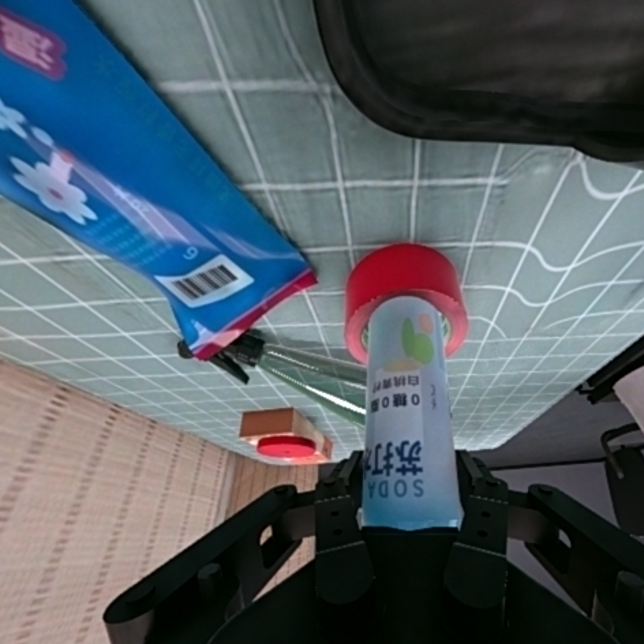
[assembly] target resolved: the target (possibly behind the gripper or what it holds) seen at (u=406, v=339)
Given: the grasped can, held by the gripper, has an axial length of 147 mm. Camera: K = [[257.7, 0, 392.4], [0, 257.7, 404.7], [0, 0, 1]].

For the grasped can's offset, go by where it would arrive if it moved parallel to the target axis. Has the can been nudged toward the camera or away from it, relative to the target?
Toward it
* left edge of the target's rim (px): x=362, y=345
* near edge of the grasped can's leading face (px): x=402, y=294
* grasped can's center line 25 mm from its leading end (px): x=405, y=347

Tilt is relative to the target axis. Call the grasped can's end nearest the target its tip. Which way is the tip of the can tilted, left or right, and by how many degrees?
Right, 4 degrees

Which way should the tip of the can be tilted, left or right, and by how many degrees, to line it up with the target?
Left, 4 degrees
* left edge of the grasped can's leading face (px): x=374, y=321
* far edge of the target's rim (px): x=409, y=363
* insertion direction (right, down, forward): [-0.07, -0.91, 0.41]
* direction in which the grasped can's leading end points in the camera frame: [-0.01, -0.92, 0.38]
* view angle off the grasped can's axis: 49°
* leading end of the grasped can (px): x=404, y=318
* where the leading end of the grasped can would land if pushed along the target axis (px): x=404, y=314
